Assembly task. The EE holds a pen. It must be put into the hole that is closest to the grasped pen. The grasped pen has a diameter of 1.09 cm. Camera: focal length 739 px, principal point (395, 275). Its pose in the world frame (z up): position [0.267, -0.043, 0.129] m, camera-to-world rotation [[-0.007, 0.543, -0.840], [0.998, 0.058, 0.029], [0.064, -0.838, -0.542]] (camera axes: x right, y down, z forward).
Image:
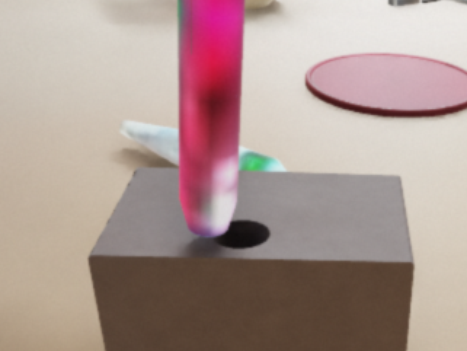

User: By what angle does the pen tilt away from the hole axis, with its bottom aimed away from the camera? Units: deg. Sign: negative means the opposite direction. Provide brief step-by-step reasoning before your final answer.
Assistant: Bottom at (208, 226)
30 mm back along its center line: (210, 82)
If it were straight, that would be at (195, 79)
The difference has a component of 1.8 px toward the camera
At about 1.84 px/mm, that's 1.8 / 1.84 = 1.0 mm
Its upper end leans asin(1.0 / 30) = 2° that way, so its bottom points away from the camera
So: 2

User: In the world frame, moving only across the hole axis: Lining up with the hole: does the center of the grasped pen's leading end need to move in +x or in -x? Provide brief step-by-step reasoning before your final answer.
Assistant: Move right ≈ 6.5 mm, along [-0.23, 0.97, 0.00]
Move away from the camera ≈ 0.9 mm, along [-0.97, -0.23, 0.00]
x: 6.5 × -0.23 + 0.9 × -0.97 = -2.4 mm
So: -x

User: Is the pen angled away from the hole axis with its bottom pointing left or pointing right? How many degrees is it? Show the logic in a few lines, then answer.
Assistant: Bottom at (208, 226)
30 mm back along its center line: (210, 82)
If it were straight, that would be at (195, 79)
The difference has a component of 14.4 px right
At about 5.76 px/mm, that's 14.4 / 5.76 = 2.5 mm
Its upper end leans asin(2.5 / 30) = 5° that way, so its bottom points left
So: Left, 5°

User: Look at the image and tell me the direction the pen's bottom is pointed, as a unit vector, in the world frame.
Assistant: [-0.01, -0.09, -1.00]

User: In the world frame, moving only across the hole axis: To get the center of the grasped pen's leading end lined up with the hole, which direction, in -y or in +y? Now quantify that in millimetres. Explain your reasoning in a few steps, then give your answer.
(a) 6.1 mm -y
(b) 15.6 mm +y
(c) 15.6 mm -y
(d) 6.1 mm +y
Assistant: Move right ≈ 6.5 mm, along [-0.23, 0.97, 0.00]
Move away from the camera ≈ 0.9 mm, along [-0.97, -0.23, 0.00]
y: 6.5 × 0.97 + 0.9 × -0.23 = 6.1 mm
So: d

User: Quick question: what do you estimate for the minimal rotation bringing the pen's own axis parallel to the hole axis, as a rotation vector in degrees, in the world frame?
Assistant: [5, -1, 0]

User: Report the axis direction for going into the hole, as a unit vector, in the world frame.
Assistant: [0.00, 0.00, -1.00]

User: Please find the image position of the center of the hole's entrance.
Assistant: (241, 233)

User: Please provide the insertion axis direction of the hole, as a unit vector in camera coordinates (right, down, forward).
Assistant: [-0.06, 0.84, 0.54]

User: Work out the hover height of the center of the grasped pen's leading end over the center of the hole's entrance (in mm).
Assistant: 2.7 mm

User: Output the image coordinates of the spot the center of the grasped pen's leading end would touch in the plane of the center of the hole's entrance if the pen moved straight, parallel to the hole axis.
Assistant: (209, 238)
